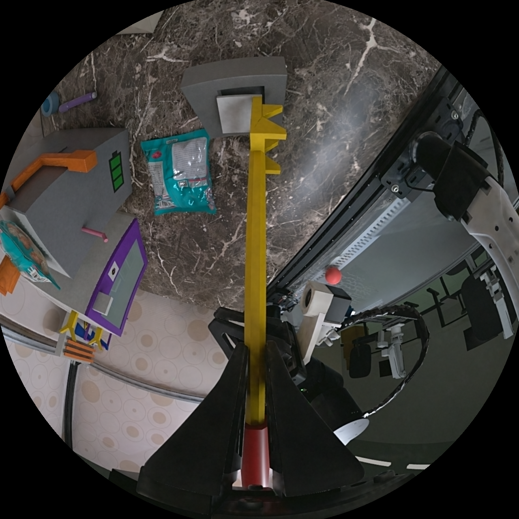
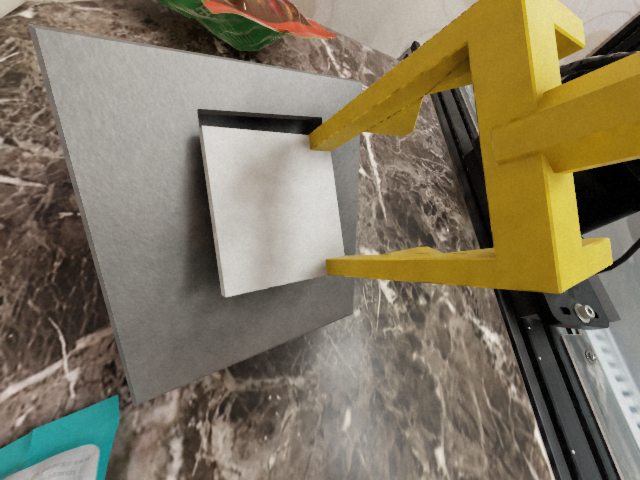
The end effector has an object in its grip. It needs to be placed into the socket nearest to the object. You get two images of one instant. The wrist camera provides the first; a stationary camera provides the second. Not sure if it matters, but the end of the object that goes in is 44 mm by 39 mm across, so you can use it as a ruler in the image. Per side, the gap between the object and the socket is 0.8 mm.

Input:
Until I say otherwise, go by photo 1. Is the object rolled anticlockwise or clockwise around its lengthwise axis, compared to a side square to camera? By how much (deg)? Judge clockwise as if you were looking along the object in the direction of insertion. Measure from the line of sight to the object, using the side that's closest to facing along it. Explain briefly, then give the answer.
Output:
Across its leading end, its midline runs from (220, 114) to (261, 113)
Square to the camera, that would run from (220, 112) to (261, 116)
So it's rolled about 10° anticlockwise
Final answer: Anticlockwise, 10°

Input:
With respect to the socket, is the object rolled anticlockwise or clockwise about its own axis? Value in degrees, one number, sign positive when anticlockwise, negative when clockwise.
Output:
-3

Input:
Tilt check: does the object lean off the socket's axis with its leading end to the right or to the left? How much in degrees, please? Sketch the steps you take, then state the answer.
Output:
Leading end at (240, 113)
50 mm back along its center line: (236, 145)
If it were straight, that would be at (240, 157)
The difference has a component of 3.7 px to the left
At about 1.23 px/mm, that's 3.7 / 1.23 = 3.0 mm
Its rear end leans asin(3.0 / 50) = 3° that way, so its leading end points to the right
Final answer: Right, 3°

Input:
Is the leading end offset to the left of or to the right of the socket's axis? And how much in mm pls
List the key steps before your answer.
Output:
Leading end at (240, 113), socket at (243, 103)
Gap along the axis ≈ 10.2 mm
Pushed straight in, it lands at (240, 106)
Its miss has a component of 2.5 px to the left
Scale that way ≈ 1.05 px/mm
Offset = 2.5 / 1.05 = 2.4 mm
Final answer: Left, 2.4 mm

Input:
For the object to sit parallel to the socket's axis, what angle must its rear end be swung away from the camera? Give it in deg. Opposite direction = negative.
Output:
19

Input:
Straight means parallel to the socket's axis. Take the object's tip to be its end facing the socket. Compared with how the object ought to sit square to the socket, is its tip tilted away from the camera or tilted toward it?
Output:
Away from the camera

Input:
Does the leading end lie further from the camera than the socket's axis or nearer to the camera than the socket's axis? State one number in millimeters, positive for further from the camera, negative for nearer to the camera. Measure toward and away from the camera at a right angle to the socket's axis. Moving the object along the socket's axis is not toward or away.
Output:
5.1

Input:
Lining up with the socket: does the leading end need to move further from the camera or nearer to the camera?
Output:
Nearer
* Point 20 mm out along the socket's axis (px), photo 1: (243, 117)
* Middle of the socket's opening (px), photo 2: (271, 188)
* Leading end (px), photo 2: (278, 209)
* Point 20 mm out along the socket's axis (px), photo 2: (303, 197)
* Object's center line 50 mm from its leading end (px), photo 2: (410, 156)
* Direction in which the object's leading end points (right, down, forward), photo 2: [-0.52, 0.06, 0.85]
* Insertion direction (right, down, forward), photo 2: [-0.57, -0.26, 0.78]
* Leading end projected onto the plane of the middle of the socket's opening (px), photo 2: (264, 204)

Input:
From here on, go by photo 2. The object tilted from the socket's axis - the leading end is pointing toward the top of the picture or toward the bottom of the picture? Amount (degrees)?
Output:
Down, 17°

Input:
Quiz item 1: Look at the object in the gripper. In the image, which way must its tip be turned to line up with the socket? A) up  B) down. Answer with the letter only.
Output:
A
